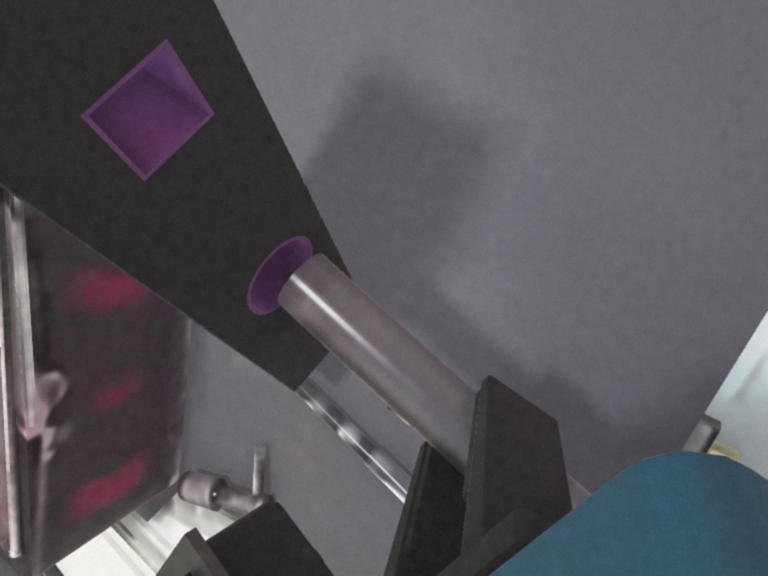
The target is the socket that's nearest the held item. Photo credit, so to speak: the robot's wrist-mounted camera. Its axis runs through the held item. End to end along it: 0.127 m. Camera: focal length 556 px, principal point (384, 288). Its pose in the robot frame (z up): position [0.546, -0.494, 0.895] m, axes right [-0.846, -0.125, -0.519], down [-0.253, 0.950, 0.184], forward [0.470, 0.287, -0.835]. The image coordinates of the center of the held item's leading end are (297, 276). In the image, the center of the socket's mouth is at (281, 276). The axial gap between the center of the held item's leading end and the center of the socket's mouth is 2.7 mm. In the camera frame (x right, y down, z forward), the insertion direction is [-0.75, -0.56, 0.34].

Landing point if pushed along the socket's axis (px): (291, 271)

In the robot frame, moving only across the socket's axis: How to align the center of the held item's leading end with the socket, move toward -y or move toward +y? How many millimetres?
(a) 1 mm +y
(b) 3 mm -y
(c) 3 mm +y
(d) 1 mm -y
a

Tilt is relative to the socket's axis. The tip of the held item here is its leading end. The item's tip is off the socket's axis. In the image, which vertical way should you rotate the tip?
Down

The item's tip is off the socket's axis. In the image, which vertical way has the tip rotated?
Up
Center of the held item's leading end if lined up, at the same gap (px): (288, 281)

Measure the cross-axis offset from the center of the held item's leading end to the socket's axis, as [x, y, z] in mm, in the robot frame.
[0.4, 1.0, 3.9]

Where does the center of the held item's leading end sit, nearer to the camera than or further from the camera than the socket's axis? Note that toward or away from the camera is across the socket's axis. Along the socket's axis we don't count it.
Further
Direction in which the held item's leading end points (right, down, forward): [-0.74, -0.65, 0.16]

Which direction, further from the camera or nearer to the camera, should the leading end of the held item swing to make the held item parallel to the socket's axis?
Further

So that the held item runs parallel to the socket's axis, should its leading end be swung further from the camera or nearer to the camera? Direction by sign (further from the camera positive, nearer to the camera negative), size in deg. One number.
11

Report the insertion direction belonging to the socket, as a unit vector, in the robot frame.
[0.94, -0.34, 0.00]
